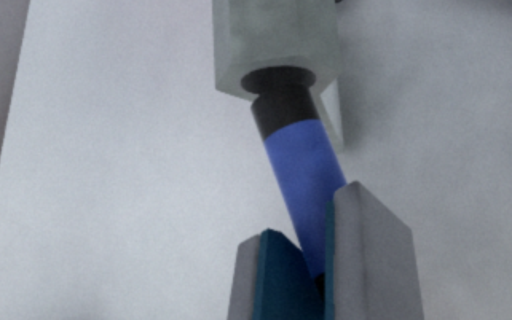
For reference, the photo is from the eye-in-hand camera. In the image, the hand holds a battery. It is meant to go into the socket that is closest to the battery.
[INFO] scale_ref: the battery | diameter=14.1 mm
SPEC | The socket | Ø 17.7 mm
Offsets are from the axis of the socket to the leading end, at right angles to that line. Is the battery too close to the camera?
Yes.

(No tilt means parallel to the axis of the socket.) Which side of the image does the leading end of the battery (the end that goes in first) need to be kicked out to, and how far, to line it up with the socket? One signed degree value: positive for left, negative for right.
-16°

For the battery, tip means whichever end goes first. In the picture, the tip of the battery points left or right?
left

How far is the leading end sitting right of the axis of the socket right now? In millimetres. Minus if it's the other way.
-0.5

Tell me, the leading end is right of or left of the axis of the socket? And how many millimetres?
left, 0.5 mm
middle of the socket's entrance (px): (278, 81)
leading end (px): (277, 92)
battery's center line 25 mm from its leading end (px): (316, 192)
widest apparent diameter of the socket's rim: 77 px
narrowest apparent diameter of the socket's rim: 30 px
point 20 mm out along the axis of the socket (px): (284, 163)
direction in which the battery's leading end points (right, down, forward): [-0.38, -0.86, 0.33]
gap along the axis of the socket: 3.8 mm
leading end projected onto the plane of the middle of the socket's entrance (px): (276, 76)
